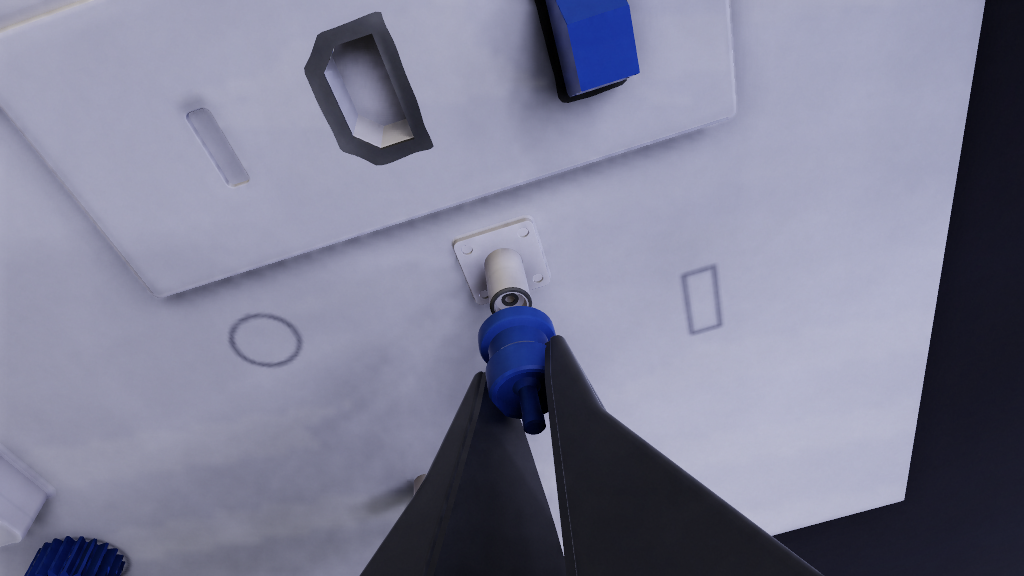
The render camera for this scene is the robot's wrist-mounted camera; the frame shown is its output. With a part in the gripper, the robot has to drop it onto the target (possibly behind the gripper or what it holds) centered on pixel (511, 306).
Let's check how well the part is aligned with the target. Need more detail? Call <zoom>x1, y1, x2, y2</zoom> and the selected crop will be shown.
<zoom>360, 250, 600, 490</zoom>
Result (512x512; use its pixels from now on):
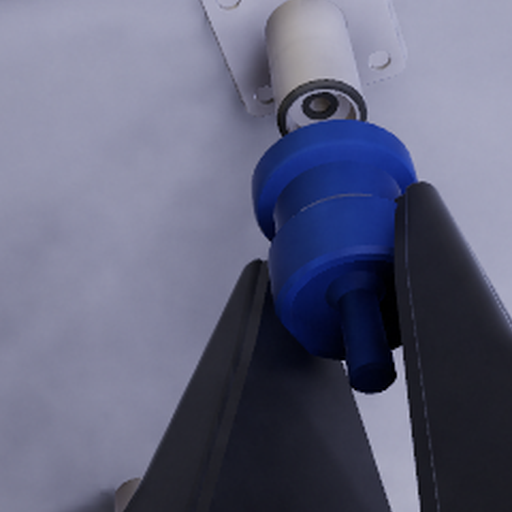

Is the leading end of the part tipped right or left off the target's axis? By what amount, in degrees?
0°

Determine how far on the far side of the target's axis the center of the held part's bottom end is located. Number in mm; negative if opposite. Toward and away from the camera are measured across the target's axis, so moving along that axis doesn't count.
-1.9

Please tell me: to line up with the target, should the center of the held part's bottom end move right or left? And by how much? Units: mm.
Right, 0.1 mm

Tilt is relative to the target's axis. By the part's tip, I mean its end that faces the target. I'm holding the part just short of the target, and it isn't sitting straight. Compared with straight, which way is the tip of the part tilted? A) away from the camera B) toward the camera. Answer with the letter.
B

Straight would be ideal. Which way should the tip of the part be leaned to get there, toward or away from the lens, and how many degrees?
Away from the lens, 3°

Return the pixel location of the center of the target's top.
(322, 119)

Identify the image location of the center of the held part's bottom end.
(332, 178)

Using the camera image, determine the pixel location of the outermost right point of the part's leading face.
(412, 162)

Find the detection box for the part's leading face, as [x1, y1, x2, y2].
[250, 115, 413, 236]

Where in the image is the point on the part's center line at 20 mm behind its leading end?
(369, 362)

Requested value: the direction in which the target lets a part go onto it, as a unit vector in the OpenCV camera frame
[-0.12, -0.57, 0.81]

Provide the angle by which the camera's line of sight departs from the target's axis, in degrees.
38°

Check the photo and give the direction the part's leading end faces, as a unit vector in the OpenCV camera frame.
[-0.13, -0.62, 0.78]

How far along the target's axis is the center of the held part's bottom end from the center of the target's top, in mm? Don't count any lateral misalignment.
10.7 mm

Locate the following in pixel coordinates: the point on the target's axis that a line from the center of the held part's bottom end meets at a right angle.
(337, 194)

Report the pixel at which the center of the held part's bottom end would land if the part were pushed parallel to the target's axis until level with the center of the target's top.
(318, 104)
